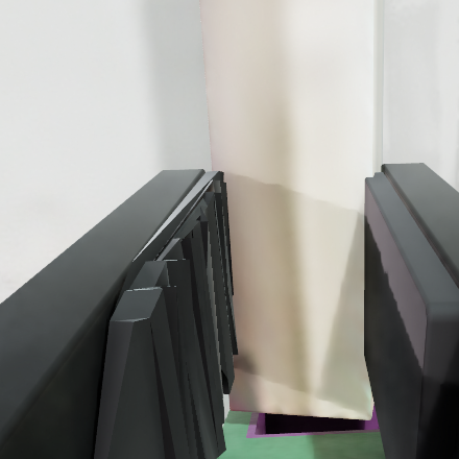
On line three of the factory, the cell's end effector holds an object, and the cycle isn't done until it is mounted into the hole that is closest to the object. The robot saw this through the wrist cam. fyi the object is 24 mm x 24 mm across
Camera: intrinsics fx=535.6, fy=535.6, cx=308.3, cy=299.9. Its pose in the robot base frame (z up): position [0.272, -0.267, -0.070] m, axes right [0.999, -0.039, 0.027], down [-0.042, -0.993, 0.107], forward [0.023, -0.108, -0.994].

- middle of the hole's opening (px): x=330, y=406
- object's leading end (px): x=311, y=385
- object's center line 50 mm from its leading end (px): x=303, y=99
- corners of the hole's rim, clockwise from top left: x=263, y=390, x=388, y=384, x=416, y=427, x=254, y=435
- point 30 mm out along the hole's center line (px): x=324, y=246
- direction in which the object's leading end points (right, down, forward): [0.03, 0.96, 0.28]
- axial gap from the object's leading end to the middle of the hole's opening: 4.5 mm
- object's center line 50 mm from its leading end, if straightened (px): x=300, y=107
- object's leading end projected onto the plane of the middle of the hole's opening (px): x=312, y=408
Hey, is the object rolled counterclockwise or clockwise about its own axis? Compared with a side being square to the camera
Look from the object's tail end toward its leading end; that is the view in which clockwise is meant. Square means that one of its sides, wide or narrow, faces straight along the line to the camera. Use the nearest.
clockwise
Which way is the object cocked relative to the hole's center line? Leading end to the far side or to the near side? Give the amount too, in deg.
far side, 10°
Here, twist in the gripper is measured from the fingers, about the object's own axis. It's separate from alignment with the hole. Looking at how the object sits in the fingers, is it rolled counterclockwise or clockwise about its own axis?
clockwise
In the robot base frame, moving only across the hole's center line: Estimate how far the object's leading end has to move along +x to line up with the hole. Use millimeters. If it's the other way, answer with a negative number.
3.4
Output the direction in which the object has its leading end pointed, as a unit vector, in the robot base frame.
[-0.01, -0.98, -0.18]
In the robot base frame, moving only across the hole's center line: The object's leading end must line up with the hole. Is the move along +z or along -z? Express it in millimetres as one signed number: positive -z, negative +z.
0.7
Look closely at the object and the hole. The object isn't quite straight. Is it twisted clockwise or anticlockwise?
clockwise
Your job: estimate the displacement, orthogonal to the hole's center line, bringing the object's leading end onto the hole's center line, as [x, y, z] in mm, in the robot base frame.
[3.4, 0.0, -0.7]
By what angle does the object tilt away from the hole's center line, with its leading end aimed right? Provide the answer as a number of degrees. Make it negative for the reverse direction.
-1
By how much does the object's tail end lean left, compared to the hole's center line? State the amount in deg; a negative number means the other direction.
-1
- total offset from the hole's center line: 3.5 mm
